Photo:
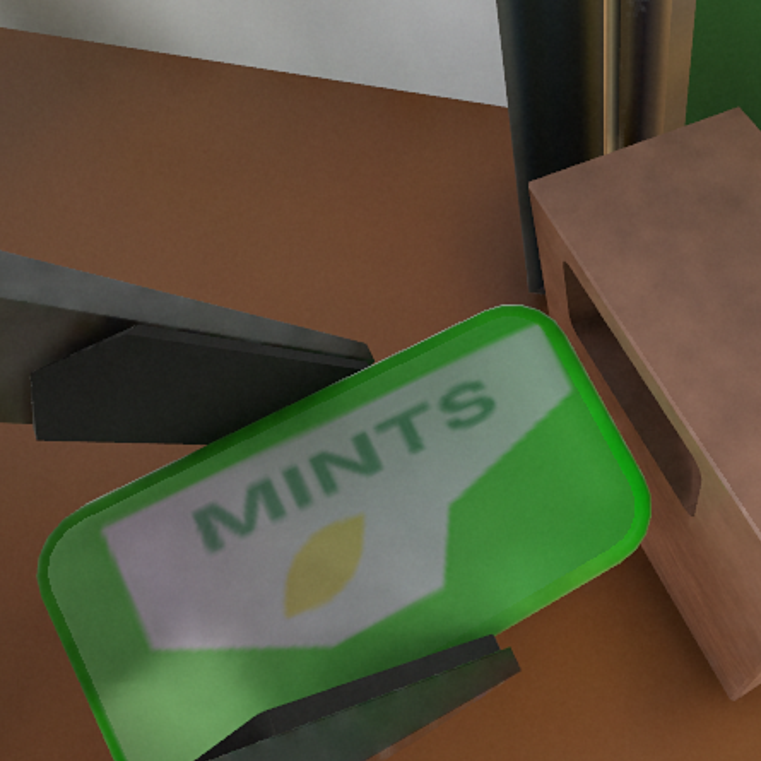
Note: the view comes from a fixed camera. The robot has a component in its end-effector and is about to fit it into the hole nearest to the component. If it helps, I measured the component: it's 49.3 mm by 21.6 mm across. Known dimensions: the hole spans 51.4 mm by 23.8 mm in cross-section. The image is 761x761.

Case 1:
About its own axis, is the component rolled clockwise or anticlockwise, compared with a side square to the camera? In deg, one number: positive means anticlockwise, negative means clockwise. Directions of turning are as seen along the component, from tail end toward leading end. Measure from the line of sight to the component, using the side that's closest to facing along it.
7.1

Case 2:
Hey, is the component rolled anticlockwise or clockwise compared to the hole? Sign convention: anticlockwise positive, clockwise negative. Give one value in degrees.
-18.2

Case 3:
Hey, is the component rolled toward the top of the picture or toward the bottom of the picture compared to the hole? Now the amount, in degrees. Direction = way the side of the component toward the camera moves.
18.2 deg down

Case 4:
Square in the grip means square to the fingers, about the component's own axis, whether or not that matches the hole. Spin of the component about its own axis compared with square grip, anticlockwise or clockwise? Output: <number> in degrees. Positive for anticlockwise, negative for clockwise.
-11.6

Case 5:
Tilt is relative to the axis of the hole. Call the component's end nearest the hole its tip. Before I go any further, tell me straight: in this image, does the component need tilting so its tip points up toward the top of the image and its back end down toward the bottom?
No

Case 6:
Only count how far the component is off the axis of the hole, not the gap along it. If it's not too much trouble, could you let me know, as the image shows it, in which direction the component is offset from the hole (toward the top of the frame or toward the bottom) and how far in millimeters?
Toward the bottom of the frame, 2.2 mm

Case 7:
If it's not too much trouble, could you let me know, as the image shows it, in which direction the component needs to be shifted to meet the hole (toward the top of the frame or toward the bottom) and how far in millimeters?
Toward the top of the frame, 2.2 mm

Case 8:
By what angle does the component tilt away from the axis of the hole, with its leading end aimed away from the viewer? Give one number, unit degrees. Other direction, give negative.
-6.8

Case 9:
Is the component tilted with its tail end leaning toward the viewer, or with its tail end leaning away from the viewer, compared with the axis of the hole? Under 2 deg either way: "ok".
away
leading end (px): (604,411)
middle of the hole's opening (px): (627,387)
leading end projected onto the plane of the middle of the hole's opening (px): (634,397)
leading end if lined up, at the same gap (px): (597,402)
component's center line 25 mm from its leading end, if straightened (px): (475,474)
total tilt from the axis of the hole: 7.2 deg
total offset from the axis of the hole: 0.0030 m
